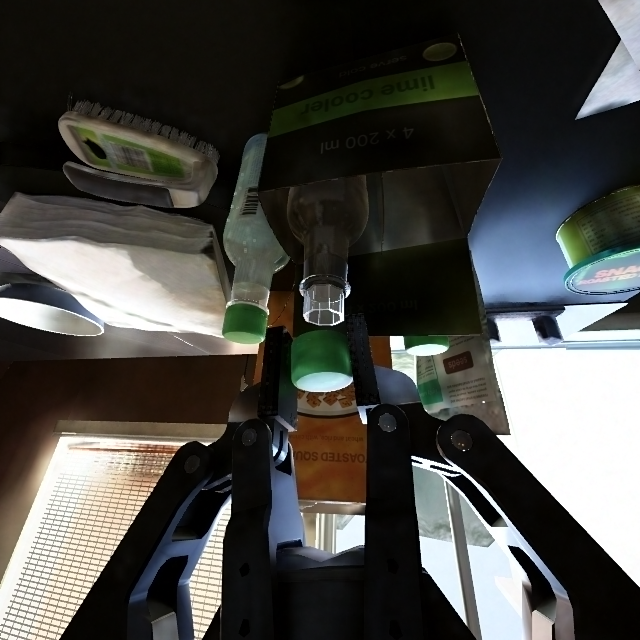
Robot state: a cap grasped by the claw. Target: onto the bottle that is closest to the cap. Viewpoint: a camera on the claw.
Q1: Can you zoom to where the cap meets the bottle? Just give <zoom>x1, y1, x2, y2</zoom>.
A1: <zoom>240, 240, 400, 400</zoom>
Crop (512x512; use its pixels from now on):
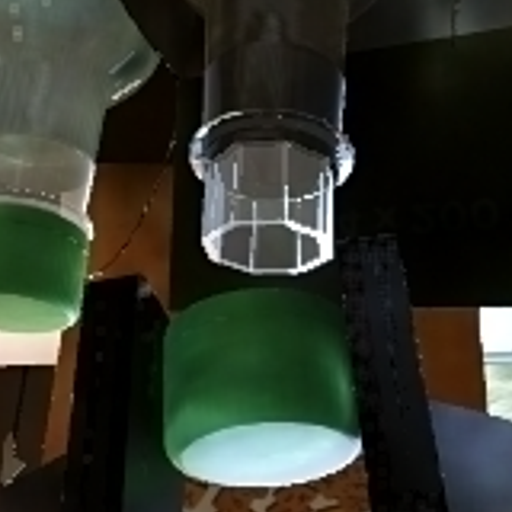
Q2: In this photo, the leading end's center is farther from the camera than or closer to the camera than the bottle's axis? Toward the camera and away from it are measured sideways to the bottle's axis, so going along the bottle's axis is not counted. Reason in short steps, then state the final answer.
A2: Leading end at [259, 337], bottle at [267, 248]
Gap along the axis ≈ 17.4 mm
Pushed straight on, it lands at [263, 223]
Its miss has a component of 25.1 px closer to the camera
Scale that way ≈ 2.92 px/mm
Offset = 25.1 / 2.92 = 8.6 mm
Answer: closer
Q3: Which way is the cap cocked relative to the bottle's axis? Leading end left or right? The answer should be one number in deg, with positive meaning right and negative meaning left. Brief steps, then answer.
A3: Leading end at [259, 337]
10 mm back along its center line: [263, 404]
If it were straight, that would be at [256, 409]
The difference has a component of 6.9 px right
At about 7.66 px/mm, that's 6.9 / 7.66 = 0.9 mm
Its back end leans asin(0.9 / 10) = 5° that way, so its leading end points left
Answer: -5
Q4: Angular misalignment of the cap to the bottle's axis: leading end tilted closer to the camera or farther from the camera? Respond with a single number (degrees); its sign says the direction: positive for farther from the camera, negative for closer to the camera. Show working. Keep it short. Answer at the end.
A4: Leading end at [259, 337]
10 mm back along its center line: [263, 404]
If it were straight, that would be at [256, 409]
The difference has a component of 3.3 px closer to the camera
At about 1.93 px/mm, that's 3.3 / 1.93 = 1.7 mm
Its back end leans asin(1.7 / 10) = 10° that way, so its leading end points farther from the camera
Answer: 10
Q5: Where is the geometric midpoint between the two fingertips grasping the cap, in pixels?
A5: [254, 297]
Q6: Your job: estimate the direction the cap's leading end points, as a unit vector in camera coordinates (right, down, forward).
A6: [-0.05, -0.83, 0.56]
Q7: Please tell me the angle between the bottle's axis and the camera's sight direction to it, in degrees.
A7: 65
